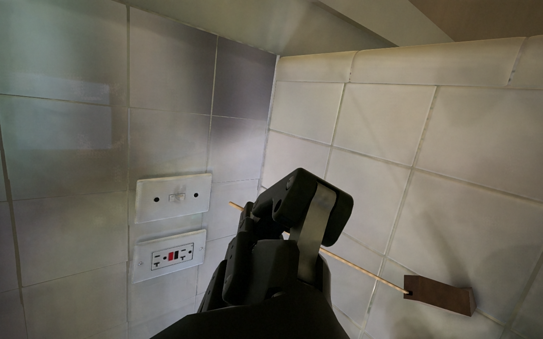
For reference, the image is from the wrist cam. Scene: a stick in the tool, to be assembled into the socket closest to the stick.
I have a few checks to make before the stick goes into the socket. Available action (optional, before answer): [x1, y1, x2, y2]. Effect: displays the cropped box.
[350, 220, 450, 320]
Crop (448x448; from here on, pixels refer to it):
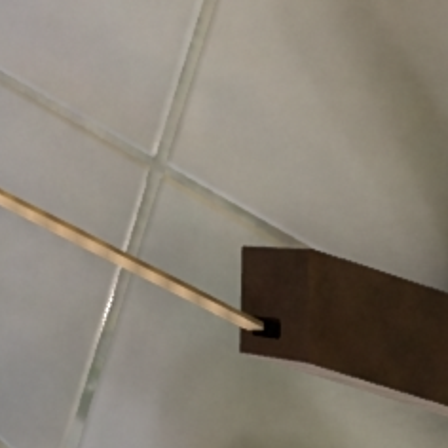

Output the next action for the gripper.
Tilt the stick's rear end 8 degrees toward the bottom of the picture and 5 degrees to the far side, pivoting on its leading end. Turn it 8 degrees clockwise, as seen from its rear end. Then slide it straight in.

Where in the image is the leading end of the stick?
(255, 326)

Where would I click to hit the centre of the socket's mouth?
(266, 327)

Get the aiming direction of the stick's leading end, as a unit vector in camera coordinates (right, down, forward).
[0.86, 0.48, 0.18]

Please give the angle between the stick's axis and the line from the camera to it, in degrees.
44 degrees

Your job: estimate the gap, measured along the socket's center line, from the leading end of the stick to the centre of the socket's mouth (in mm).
2.5 mm

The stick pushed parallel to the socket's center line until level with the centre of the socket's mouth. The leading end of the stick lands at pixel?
(266, 329)

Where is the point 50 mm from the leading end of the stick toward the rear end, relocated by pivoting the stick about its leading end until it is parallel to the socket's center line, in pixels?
(35, 257)
